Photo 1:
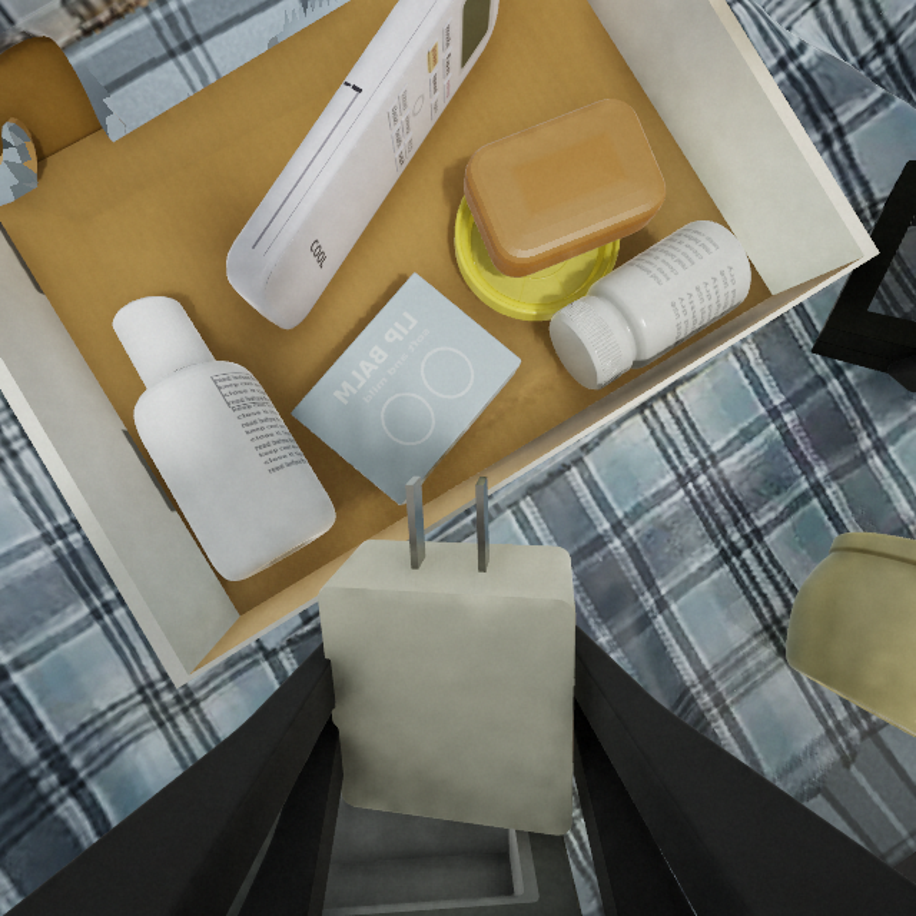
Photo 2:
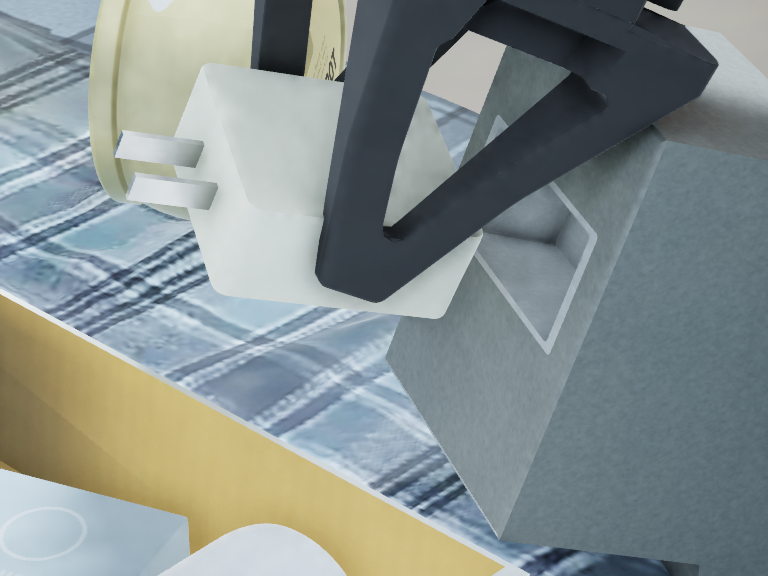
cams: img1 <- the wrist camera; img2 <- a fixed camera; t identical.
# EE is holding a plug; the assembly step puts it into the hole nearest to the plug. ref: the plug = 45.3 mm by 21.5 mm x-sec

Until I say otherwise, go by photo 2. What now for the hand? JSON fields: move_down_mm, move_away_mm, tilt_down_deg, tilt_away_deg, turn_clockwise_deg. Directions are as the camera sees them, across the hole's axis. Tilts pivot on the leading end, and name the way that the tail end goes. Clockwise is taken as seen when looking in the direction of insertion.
{"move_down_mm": 2.0, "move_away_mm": -12.9, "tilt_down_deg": -3, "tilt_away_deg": -1, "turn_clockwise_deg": -12}
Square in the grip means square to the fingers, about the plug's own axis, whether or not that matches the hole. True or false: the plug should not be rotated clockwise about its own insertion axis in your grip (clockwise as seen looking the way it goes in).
True
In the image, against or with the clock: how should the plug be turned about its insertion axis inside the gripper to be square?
against the clock
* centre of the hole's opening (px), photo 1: (405, 840)
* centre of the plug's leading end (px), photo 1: (461, 775)
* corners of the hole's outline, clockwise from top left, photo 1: (307, 795), (508, 782), (524, 894), (276, 912)
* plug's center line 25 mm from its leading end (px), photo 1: (456, 673)
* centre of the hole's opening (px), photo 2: (522, 231)
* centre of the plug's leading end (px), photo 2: (436, 205)
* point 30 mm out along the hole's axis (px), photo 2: (386, 206)
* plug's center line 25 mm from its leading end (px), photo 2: (321, 190)
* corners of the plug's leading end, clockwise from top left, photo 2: (426, 94), (488, 236), (446, 320), (389, 176)
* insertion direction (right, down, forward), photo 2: [0.89, 0.15, 0.44]
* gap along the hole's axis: 13 mm
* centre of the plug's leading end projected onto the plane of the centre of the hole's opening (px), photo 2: (493, 215)
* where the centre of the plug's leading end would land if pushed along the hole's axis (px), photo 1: (463, 820)
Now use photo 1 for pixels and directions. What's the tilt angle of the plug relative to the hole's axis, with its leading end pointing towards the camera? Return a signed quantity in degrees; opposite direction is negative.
2.8
